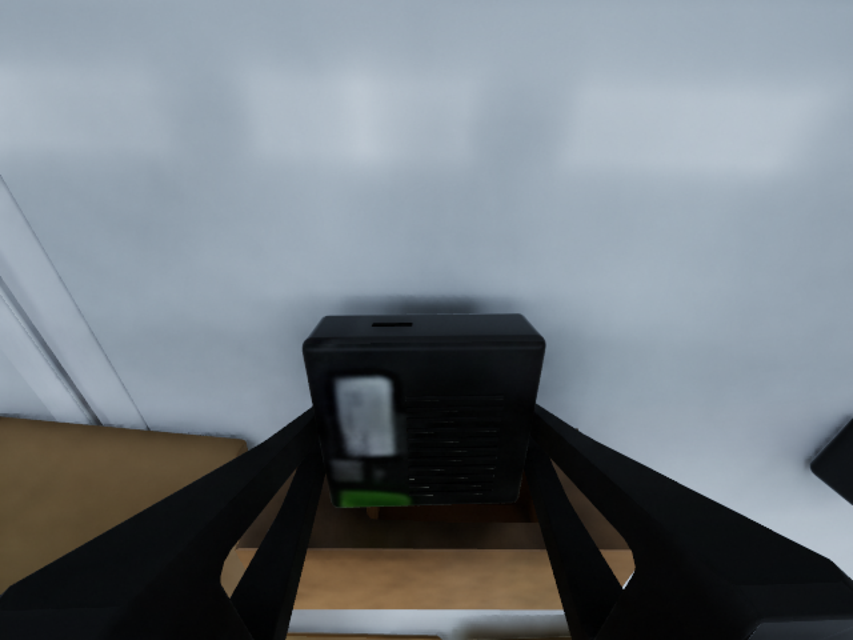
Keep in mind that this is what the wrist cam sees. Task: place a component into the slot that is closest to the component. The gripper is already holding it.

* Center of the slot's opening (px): (461, 485)
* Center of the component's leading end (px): (425, 482)
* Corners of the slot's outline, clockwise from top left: (375, 455), (541, 456), (566, 522), (364, 521)
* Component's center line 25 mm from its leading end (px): (424, 435)
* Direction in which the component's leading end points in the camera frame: [0.00, 0.92, 0.40]
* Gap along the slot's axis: 4.2 mm
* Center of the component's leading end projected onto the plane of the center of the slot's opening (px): (424, 489)
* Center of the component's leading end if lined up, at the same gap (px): (462, 479)
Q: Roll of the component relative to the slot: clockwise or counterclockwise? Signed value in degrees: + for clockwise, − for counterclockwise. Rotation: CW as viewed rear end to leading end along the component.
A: -1.2
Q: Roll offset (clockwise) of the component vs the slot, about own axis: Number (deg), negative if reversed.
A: -1.2
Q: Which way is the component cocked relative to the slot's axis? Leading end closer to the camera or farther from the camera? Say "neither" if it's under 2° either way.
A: Closer
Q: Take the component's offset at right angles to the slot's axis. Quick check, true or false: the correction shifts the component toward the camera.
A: False
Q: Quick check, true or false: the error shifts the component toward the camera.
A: True
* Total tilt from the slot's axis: 4.9°
